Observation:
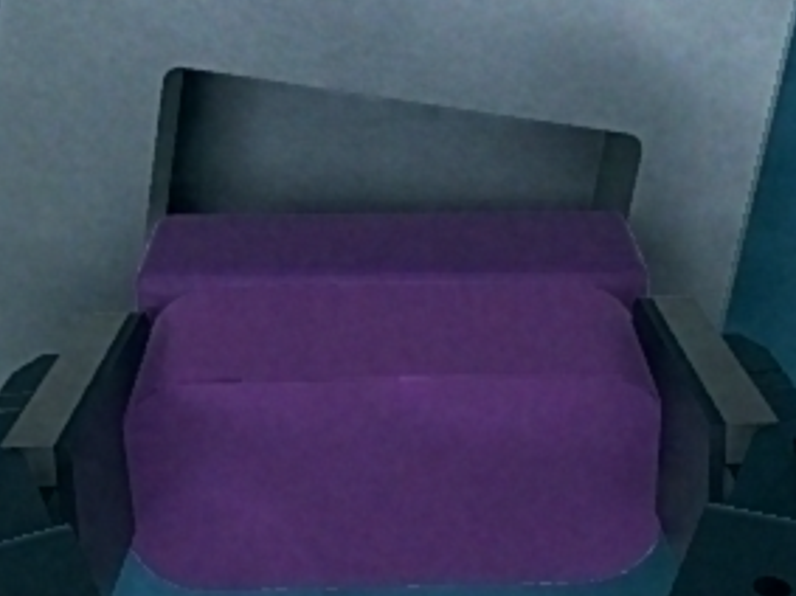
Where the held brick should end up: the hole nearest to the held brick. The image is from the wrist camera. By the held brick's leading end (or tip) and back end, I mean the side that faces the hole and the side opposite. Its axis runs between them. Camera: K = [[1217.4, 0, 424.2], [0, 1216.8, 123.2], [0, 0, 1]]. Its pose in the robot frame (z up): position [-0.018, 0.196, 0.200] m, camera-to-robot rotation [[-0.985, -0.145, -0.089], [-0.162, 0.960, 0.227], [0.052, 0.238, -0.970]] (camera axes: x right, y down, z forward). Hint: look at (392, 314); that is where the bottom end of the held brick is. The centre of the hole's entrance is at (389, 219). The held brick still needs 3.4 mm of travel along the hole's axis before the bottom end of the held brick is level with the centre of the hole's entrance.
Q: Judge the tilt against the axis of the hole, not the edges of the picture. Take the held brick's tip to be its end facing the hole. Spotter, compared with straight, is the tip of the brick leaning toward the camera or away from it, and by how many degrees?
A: Toward the camera, 8°
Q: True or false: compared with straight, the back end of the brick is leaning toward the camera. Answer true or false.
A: false
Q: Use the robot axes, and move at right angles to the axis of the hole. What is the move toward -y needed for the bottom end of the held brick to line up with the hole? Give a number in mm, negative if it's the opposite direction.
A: 12.9
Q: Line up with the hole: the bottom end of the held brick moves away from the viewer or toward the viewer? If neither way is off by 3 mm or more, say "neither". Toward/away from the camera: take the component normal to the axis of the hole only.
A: Toward
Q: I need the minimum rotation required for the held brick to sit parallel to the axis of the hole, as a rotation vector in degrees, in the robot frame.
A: [8, 0, 0]
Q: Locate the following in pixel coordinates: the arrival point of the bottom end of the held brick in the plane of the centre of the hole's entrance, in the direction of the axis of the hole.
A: (392, 304)
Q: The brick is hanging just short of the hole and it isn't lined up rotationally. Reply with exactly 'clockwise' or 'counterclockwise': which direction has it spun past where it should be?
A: counterclockwise
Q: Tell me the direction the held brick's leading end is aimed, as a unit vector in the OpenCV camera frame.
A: [-0.04, -0.37, 0.93]
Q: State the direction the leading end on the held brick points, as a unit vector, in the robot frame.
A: [0.01, -0.14, -0.99]
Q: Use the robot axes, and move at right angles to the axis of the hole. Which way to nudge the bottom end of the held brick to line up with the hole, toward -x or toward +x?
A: +x
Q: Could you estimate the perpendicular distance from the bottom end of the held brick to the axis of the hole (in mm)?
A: 13.1 mm
